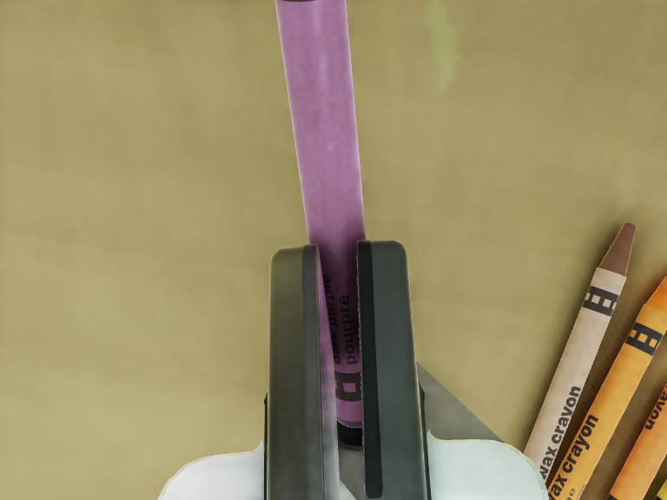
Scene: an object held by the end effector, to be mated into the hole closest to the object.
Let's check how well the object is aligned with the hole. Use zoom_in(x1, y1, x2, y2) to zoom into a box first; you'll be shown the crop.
zoom_in(260, 240, 490, 470)
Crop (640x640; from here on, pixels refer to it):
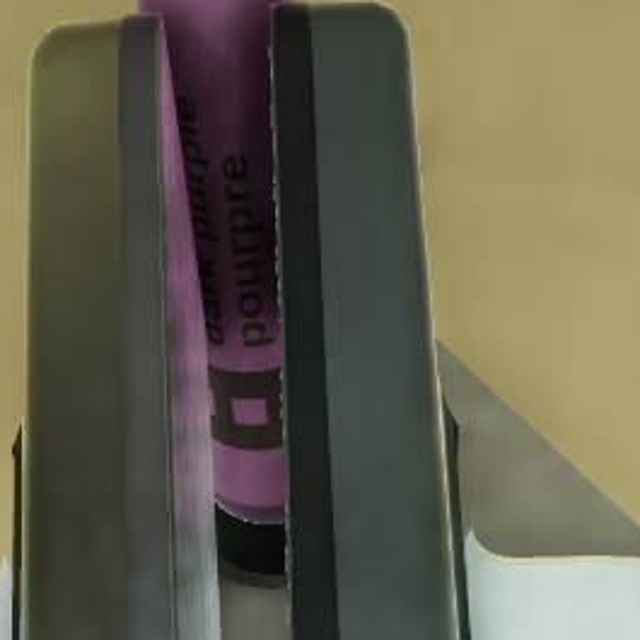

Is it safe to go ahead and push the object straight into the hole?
Yes. It's lined up and straight, so guide it straight in.
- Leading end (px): [270, 479]
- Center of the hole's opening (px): [276, 516]
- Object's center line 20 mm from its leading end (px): [241, 220]
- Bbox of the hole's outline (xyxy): [204, 461, 348, 574]
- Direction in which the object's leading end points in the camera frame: [0.10, 0.81, 0.58]
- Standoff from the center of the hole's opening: 2.8 mm
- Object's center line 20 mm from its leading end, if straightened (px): [246, 224]
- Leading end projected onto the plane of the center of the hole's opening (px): [273, 511]
